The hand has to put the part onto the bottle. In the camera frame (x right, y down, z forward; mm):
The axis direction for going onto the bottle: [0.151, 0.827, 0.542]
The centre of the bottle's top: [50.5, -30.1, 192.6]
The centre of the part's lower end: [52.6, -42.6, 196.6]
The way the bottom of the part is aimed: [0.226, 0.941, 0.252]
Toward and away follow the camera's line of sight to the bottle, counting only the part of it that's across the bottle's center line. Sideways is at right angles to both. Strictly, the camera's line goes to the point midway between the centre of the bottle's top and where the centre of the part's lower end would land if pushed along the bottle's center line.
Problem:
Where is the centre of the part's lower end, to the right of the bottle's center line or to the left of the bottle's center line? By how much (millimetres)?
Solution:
right, 1.1 mm
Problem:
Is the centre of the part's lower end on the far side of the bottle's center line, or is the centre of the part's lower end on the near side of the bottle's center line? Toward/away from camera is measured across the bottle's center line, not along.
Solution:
far side
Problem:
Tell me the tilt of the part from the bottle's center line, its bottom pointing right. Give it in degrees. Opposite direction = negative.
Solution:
8
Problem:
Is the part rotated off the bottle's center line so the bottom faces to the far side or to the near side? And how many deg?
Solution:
near side, 16°
